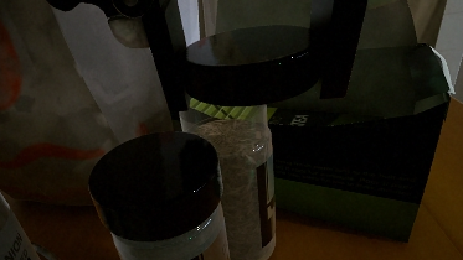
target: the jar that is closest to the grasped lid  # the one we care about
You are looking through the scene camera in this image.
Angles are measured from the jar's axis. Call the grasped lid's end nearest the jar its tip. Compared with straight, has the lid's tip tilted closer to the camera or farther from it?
Farther from the camera.

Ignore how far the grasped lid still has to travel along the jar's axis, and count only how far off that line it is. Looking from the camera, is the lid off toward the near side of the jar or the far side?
Near side

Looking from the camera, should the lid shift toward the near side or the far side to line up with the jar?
Far side

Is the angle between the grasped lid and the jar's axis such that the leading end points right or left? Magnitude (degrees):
Left, 1.4 degrees

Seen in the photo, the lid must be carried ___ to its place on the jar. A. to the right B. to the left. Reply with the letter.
B

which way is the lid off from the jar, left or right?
right

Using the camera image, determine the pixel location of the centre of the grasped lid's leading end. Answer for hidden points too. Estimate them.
(246, 77)

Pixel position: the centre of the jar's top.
(224, 132)

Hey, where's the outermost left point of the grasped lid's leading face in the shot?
(185, 85)

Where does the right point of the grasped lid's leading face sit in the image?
(316, 69)

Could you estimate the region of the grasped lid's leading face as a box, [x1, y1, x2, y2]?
[184, 56, 319, 107]

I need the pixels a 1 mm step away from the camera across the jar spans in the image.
1.0

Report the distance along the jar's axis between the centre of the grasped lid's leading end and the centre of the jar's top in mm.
32.7 mm

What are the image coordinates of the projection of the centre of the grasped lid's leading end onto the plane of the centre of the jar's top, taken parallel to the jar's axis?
(252, 153)

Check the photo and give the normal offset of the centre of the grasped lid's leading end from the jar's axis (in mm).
22.4 mm
